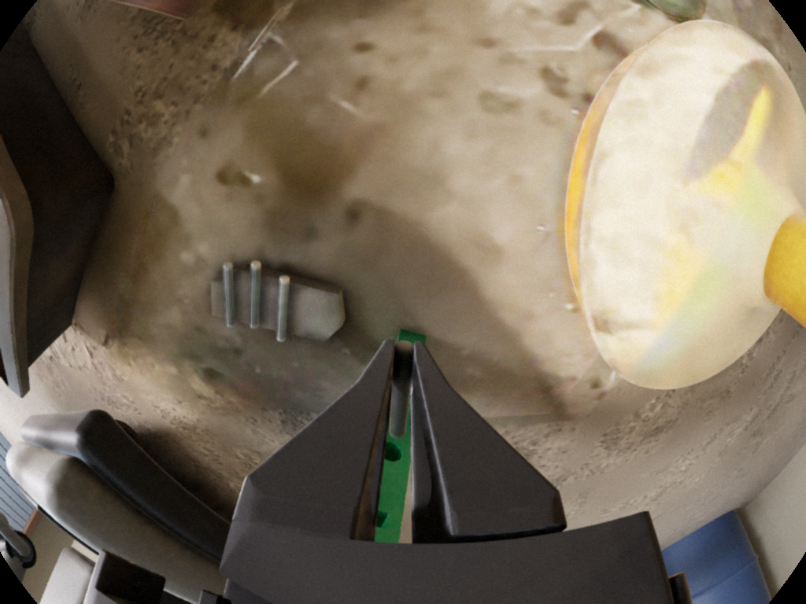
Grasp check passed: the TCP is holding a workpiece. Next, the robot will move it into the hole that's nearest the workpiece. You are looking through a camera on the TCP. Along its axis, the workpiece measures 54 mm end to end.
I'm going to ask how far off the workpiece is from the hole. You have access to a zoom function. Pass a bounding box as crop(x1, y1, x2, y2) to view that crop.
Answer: crop(340, 380, 450, 490)
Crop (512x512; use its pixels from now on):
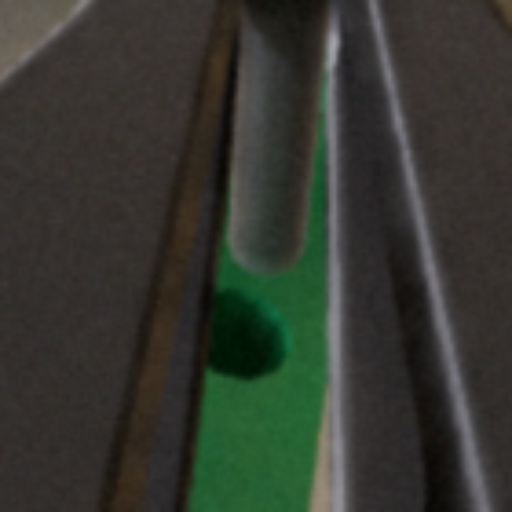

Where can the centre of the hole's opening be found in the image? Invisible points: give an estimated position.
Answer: (238, 333)

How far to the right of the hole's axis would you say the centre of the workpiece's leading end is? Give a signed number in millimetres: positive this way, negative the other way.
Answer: -0.5

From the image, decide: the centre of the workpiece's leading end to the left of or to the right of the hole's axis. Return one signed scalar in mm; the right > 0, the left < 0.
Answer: -0.5

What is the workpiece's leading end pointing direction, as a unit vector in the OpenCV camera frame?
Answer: [-0.06, 0.84, 0.55]

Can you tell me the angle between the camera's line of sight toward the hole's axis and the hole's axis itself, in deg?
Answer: 35.3

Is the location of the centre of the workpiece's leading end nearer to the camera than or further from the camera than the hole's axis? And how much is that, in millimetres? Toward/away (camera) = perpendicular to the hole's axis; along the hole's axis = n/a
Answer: 0.3 mm nearer

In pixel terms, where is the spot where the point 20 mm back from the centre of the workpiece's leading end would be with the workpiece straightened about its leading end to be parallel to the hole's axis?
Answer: (316, 123)

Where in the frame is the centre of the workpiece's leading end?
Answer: (265, 252)

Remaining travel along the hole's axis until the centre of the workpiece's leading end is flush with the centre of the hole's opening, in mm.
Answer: 15.2 mm

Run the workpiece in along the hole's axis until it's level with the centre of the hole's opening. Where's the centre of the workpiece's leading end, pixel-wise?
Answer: (233, 334)

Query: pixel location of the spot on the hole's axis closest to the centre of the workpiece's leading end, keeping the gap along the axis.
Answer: (271, 252)

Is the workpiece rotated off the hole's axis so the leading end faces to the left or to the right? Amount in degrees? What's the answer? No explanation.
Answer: 9.0 deg right

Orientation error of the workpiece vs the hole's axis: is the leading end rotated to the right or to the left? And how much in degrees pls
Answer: 9.0 deg right

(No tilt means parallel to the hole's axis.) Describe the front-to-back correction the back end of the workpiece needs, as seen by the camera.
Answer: Leaning away from the camera

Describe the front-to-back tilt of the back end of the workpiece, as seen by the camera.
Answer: Leaning toward the camera
